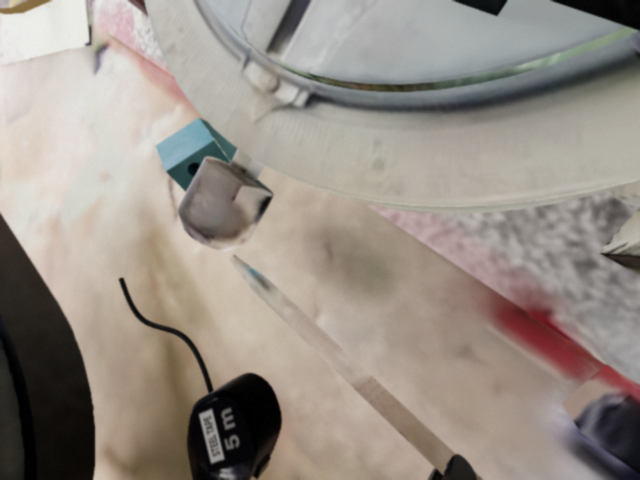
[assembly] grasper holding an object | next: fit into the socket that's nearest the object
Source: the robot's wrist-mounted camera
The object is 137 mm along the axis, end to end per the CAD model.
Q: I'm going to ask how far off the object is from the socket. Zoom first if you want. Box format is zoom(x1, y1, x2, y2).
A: zoom(150, 130, 320, 300)
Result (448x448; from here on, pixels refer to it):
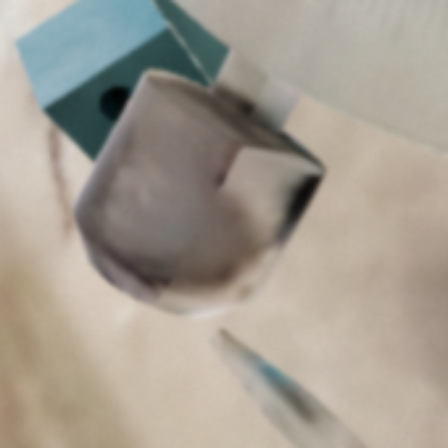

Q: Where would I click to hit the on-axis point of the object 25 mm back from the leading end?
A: x=309, y=425

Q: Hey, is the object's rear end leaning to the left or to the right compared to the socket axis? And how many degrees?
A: Right, 17°

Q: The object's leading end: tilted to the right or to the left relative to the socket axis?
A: Left

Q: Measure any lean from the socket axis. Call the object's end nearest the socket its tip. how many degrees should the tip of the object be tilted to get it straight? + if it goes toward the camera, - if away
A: -14°

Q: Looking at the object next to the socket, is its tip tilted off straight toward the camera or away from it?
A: Its tip is tilted off toward the camera.

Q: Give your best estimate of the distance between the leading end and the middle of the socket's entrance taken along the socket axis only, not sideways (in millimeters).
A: 80.7 mm

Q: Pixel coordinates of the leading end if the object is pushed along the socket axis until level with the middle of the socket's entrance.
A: x=112, y=122

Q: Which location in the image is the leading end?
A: x=217, y=337

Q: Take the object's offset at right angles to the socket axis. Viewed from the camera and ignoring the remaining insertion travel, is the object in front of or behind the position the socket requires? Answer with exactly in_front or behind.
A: behind

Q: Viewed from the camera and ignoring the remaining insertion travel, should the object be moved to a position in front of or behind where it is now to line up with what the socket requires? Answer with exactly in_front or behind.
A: in_front

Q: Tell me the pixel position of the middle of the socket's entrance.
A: x=119, y=104

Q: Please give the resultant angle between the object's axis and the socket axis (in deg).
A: 22°
